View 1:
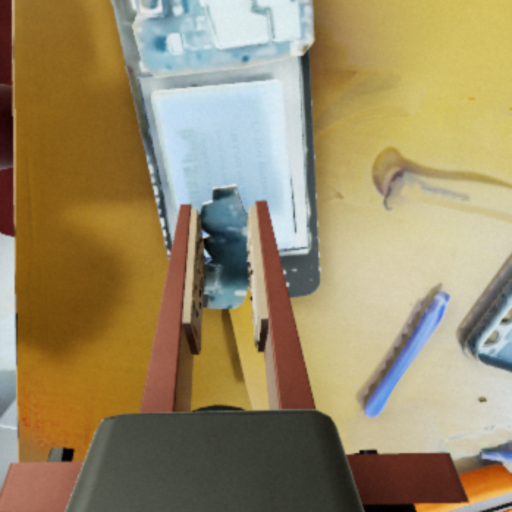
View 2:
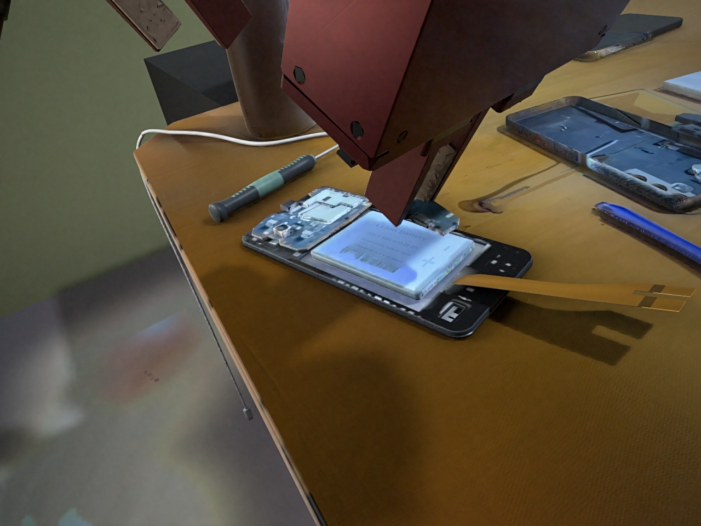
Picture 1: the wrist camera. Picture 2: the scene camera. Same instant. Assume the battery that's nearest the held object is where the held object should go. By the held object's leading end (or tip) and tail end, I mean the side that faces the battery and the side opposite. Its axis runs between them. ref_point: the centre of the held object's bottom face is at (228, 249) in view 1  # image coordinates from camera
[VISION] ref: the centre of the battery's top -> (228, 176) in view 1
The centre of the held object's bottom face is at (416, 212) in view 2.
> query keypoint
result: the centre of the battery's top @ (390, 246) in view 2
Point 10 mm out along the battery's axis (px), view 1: (228, 179)
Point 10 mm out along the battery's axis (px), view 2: (388, 230)
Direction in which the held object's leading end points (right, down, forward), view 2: [0.12, 0.80, 0.58]
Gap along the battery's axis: 29.4 mm
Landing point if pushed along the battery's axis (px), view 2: (420, 260)
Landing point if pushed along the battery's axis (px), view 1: (228, 225)
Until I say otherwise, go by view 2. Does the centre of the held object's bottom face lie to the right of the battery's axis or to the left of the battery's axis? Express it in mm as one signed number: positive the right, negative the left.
+15.6
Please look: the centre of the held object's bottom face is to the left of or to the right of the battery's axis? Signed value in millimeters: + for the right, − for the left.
+15.6
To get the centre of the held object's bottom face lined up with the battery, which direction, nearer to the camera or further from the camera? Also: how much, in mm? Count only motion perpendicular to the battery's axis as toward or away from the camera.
16.6 mm further
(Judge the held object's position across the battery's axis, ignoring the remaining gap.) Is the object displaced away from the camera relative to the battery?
No
